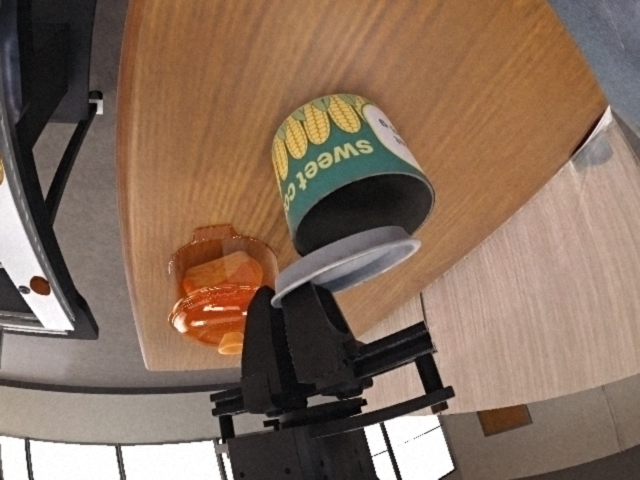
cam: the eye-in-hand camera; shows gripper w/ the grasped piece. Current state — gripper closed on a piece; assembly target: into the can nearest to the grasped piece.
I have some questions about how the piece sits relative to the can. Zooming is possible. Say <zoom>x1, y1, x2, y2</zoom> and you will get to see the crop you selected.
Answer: <zoom>120, 80, 490, 450</zoom>
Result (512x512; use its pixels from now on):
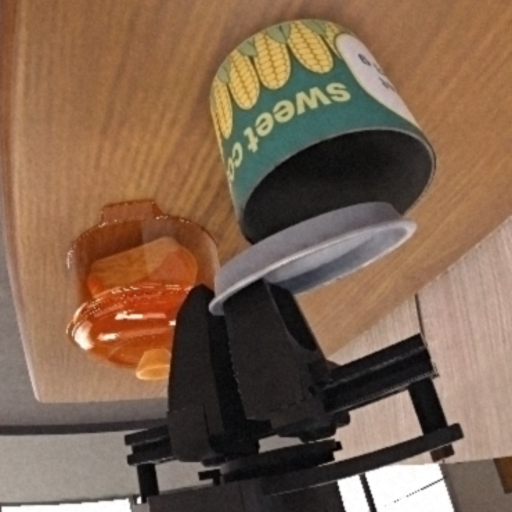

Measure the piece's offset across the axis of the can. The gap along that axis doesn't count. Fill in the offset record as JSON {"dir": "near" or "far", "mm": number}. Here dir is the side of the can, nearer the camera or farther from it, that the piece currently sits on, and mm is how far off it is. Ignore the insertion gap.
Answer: {"dir": "far", "mm": 3.2}

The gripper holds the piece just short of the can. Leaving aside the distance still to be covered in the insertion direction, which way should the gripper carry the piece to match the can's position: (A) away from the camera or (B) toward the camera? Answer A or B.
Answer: B

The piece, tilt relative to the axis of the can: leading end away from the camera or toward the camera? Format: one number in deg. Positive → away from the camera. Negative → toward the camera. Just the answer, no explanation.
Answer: -15.2

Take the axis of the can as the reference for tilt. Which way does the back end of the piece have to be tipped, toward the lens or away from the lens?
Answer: Toward the lens

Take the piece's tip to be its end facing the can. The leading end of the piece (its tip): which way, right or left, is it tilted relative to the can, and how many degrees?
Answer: Left, 3.1°

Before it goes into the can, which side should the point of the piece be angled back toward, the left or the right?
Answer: It should be angled back toward the right.

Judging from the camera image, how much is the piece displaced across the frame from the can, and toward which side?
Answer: 15.5 mm toward the left

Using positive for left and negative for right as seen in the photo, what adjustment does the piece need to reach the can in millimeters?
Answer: -15.5 mm
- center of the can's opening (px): [341, 200]
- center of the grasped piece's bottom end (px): [305, 248]
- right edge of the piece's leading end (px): [393, 209]
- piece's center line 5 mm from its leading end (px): [311, 263]
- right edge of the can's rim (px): [432, 166]
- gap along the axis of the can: 9.7 mm
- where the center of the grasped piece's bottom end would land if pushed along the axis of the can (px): [296, 223]
